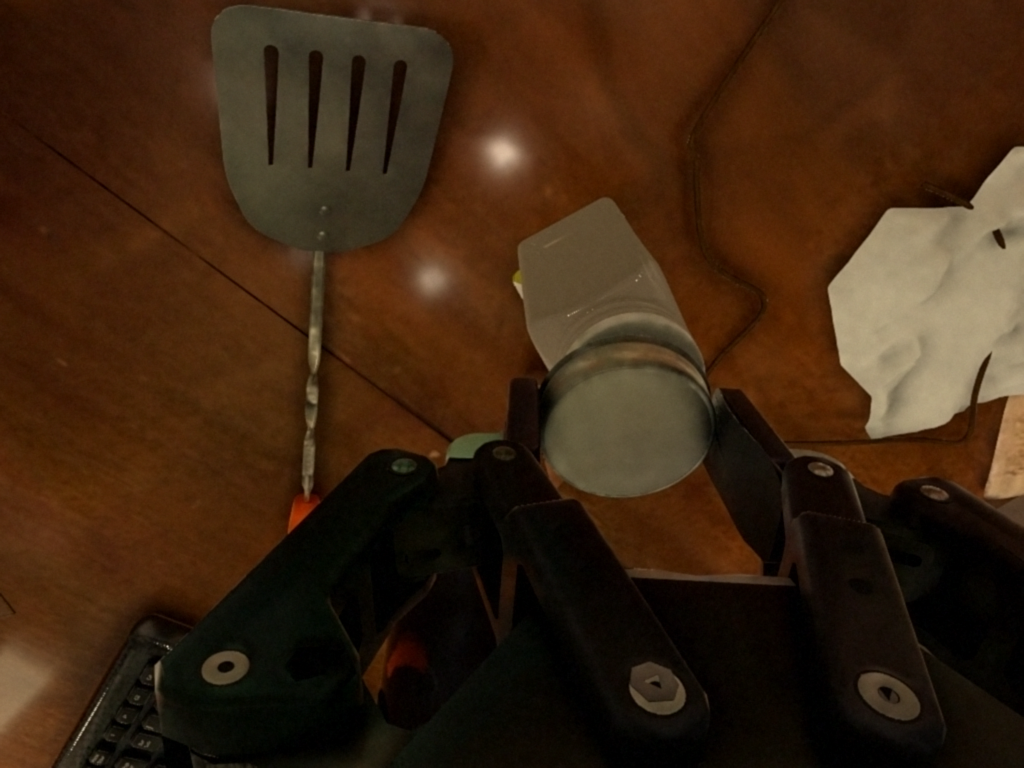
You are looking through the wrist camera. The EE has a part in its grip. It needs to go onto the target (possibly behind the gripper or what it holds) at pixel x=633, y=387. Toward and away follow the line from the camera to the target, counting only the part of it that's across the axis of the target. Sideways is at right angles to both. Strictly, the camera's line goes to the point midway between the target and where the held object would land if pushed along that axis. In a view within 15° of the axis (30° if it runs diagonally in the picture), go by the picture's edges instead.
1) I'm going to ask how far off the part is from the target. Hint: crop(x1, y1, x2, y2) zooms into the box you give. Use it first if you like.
crop(450, 200, 790, 540)
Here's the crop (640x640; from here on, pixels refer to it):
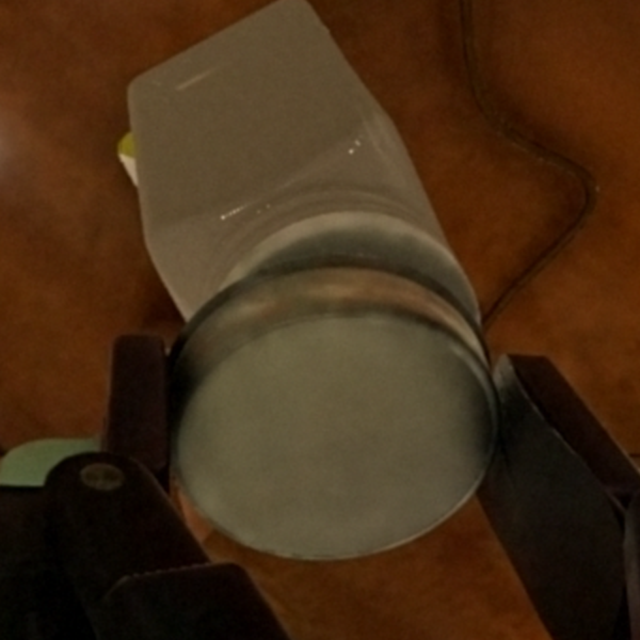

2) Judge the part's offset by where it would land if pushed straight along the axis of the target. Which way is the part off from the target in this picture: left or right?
left

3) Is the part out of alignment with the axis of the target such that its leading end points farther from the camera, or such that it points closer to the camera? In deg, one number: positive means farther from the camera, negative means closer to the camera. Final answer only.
-5

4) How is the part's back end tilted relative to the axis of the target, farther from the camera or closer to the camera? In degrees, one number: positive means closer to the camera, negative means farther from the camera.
-5

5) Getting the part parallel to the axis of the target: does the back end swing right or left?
right

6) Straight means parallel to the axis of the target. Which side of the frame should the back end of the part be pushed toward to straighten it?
Right
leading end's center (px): (323, 391)
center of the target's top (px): (345, 353)
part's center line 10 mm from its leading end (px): (332, 439)
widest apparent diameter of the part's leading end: 332 px
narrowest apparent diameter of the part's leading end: 257 px

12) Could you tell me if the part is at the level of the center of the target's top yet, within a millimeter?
no
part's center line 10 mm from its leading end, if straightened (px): (338, 431)
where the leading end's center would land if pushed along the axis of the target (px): (312, 362)
